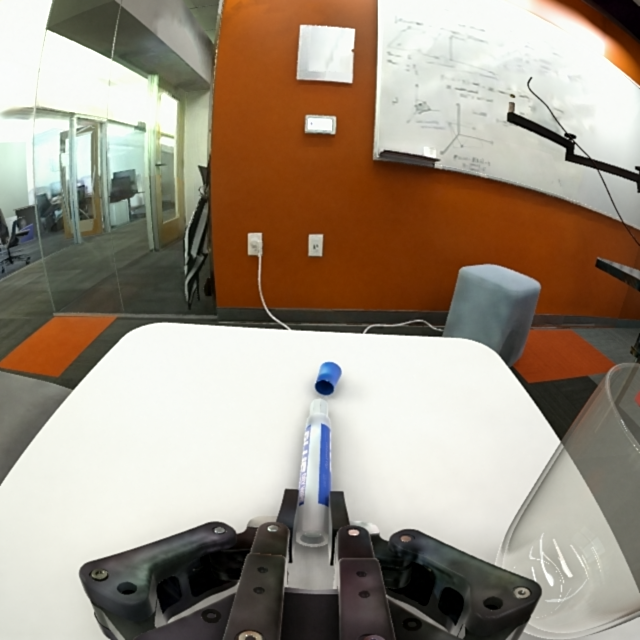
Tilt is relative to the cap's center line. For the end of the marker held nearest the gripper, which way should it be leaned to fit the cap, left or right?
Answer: left
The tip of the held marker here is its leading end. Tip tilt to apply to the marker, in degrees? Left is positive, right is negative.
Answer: -10.3°
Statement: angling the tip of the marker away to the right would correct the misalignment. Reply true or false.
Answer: true
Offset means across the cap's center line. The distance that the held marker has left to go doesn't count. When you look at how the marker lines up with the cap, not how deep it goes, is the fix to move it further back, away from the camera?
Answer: No
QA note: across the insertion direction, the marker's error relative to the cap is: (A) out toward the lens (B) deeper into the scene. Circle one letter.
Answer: B
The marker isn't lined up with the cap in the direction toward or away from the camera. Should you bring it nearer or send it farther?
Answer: Nearer
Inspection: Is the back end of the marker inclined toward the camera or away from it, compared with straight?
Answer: The back end is inclined 7.4° toward the camera.
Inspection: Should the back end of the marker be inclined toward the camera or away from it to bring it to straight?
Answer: The back end should be inclined 7.4° away from the camera.
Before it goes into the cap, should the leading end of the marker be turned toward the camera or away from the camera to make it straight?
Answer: toward
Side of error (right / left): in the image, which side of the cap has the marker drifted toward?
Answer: Right
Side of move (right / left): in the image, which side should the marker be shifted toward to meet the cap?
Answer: Left
